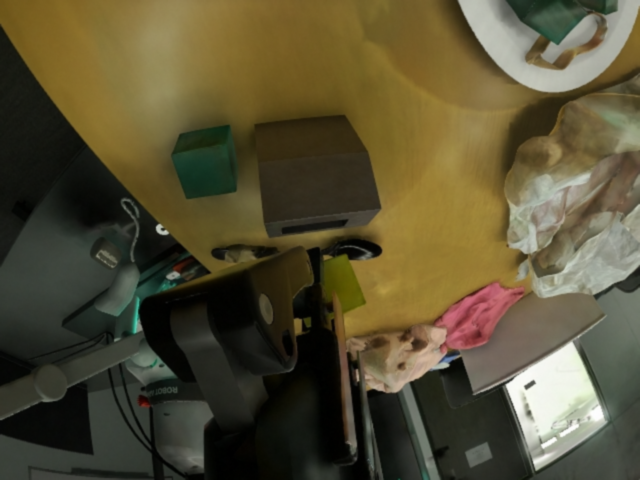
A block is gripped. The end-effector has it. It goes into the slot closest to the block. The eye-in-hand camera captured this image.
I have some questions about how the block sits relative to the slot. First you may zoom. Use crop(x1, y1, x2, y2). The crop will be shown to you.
crop(230, 180, 370, 320)
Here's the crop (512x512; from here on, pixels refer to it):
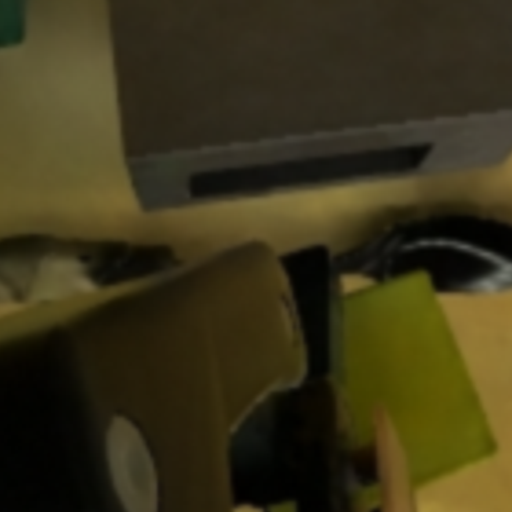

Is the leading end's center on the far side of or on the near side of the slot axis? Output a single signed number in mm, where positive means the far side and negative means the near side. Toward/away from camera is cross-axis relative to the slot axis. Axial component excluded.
3.3

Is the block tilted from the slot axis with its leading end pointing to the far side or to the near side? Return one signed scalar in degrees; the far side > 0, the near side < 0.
0

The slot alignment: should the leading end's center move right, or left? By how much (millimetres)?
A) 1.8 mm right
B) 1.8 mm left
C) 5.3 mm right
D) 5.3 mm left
A

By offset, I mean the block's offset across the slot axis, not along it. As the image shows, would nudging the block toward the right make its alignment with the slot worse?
No

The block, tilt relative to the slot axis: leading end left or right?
left

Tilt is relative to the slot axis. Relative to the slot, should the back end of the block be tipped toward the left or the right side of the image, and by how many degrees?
Toward the left side, 12 degrees

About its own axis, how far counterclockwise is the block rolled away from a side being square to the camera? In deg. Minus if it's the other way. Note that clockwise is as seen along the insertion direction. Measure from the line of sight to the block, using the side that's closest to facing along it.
3

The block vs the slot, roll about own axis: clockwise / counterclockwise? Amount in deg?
counterclockwise, 10°

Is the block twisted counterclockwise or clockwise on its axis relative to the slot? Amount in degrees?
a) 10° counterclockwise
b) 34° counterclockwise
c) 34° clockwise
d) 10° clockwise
a
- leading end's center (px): [317, 307]
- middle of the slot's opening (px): [308, 171]
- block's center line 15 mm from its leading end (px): [354, 406]
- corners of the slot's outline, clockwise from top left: [185, 174], [435, 142], [418, 169], [188, 199]
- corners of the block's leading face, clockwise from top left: [205, 345], [422, 260], [422, 272], [219, 350]
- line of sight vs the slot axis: 75°
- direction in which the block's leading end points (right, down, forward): [-0.35, -0.91, 0.19]
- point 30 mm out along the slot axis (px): [341, 379]
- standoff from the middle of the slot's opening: 19.1 mm
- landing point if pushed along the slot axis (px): [297, 179]
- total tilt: 12°
